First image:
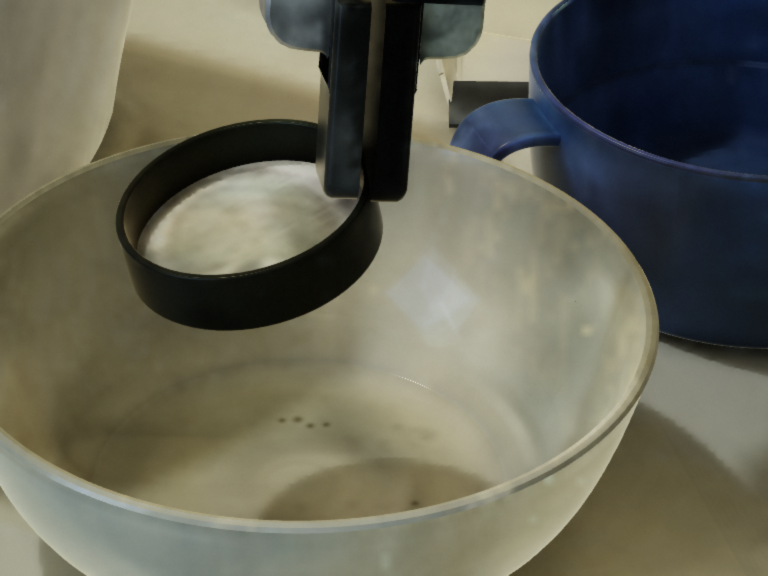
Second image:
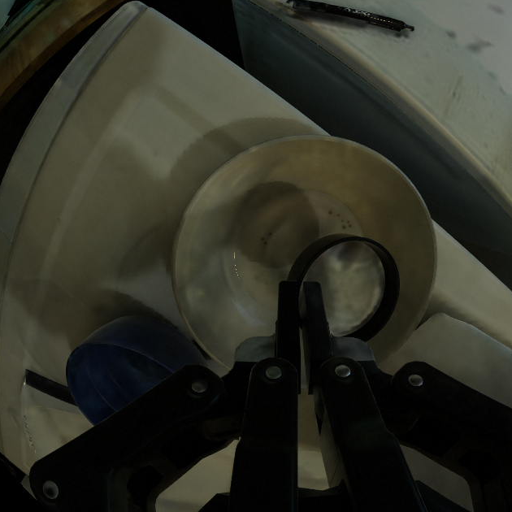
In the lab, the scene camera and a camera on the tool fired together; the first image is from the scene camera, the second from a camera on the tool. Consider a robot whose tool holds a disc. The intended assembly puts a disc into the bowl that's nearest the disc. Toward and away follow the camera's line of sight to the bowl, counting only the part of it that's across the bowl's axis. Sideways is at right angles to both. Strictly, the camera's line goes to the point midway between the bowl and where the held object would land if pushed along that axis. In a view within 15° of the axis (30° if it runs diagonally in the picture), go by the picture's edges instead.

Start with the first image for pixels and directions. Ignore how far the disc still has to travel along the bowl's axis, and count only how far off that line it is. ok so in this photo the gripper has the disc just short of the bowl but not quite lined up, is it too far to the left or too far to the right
too far to the left

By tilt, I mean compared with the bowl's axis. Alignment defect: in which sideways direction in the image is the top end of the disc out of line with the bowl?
Left

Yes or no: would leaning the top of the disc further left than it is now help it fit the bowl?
no

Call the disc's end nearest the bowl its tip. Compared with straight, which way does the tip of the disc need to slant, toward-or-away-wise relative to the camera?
Toward the camera

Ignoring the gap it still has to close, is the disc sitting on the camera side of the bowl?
Yes

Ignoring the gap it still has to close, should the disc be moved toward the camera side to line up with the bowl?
No

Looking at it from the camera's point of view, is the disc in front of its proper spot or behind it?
front
